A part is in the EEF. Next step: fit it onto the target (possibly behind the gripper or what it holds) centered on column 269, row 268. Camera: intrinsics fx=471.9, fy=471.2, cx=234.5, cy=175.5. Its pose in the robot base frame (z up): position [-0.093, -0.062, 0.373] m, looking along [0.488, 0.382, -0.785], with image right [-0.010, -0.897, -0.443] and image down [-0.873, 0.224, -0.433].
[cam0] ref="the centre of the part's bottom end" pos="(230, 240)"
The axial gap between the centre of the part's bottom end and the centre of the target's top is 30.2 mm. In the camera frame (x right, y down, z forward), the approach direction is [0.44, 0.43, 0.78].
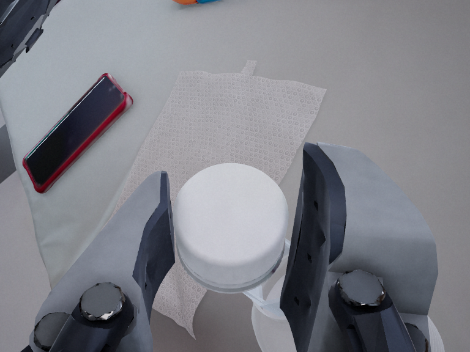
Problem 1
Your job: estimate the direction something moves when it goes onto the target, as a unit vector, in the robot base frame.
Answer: [0.00, 0.00, -1.00]

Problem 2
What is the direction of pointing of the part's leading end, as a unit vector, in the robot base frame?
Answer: [-0.03, 0.44, -0.90]

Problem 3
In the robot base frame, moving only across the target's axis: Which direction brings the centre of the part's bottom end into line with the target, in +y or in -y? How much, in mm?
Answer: 0.3 mm +y

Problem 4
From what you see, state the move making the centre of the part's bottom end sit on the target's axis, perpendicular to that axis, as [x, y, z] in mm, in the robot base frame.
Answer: [0.1, 0.3, 0.0]
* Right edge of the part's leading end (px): (284, 241)
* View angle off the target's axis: 28 deg
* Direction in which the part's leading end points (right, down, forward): [0.00, 0.51, 0.86]
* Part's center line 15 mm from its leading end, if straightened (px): (206, 222)
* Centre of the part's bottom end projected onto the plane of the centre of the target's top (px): (269, 268)
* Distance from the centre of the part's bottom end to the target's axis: 0.3 mm
